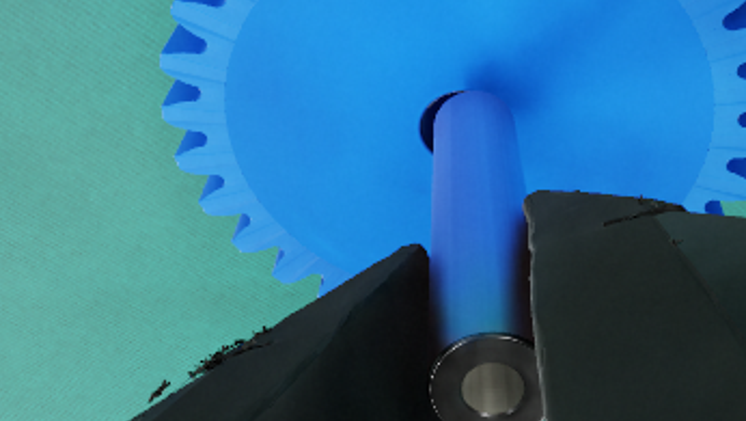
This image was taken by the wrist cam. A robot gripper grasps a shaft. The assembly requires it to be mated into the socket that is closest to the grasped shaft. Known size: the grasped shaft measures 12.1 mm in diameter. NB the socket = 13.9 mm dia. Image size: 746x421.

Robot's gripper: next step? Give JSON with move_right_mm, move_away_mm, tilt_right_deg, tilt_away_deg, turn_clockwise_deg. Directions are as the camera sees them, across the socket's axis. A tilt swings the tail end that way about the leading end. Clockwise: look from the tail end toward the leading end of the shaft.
{"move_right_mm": -1.3, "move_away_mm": 5.1, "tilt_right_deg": -2, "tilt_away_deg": 11, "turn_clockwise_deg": 0}
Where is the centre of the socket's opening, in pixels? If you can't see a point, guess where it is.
[466, 129]
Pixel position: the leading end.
[474, 126]
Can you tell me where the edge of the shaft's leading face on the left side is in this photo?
[433, 126]
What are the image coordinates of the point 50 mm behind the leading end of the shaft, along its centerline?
[491, 364]
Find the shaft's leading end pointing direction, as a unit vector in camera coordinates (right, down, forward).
[0.01, -0.32, 0.95]
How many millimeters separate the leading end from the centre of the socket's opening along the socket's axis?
5.9 mm
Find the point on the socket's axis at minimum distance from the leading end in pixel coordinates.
[465, 153]
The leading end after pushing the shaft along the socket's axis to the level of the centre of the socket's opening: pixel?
[474, 103]
